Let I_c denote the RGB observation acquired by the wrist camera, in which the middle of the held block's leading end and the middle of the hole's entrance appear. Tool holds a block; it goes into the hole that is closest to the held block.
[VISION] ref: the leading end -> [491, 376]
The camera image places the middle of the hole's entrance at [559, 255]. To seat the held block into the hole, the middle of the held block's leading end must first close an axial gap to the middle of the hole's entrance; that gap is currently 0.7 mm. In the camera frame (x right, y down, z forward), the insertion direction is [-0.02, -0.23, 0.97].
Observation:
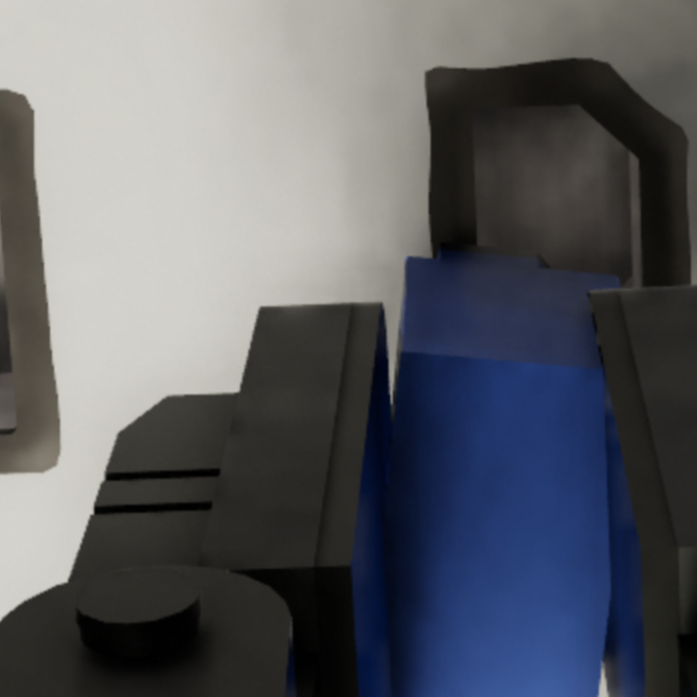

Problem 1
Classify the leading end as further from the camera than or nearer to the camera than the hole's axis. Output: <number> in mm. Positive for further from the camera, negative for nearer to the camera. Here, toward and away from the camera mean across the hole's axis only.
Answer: 7
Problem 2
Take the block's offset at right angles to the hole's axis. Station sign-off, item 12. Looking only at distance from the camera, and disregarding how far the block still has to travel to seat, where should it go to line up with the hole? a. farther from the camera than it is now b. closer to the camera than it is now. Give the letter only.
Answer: b
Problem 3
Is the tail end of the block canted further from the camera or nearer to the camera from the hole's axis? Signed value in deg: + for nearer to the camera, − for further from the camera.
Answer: 1
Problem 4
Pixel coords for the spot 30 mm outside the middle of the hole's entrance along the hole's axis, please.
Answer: [583, 446]
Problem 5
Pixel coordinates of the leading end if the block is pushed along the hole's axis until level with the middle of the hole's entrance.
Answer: [491, 372]
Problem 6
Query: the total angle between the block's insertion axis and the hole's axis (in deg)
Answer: 1
